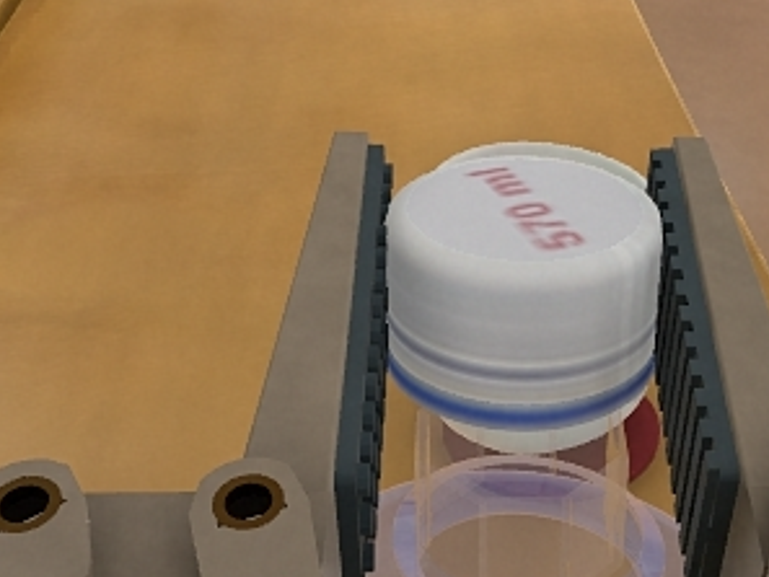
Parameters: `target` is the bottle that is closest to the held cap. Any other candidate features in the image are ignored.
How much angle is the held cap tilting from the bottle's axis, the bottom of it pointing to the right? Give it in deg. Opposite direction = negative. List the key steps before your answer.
Bottom at (521, 354)
20 mm back along its center line: (525, 212)
If it were straight, that would be at (522, 216)
The difference has a component of 2.1 px to the right
At about 8.41 px/mm, that's 2.1 / 8.41 = 0.2 mm
Its back end leans asin(0.2 / 20) = 1° that way, so its bottom points to the left
Final answer: -1
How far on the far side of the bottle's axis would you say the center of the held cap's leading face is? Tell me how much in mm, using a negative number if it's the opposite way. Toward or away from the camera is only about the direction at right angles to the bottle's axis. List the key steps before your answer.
Bottom at (521, 354), bottle at (519, 434)
Gap along the axis ≈ 8.8 mm
Pushed straight on, it lands at (520, 410)
Its miss has a component of 23.9 px further from the camera
Scale that way ≈ 4.83 px/mm
Offset = 23.9 / 4.83 = 4.9 mm
Final answer: 4.9
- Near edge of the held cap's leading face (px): (520, 433)
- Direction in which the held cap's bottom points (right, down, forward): [-0.04, 0.89, 0.45]
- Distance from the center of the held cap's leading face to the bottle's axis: 5.0 mm
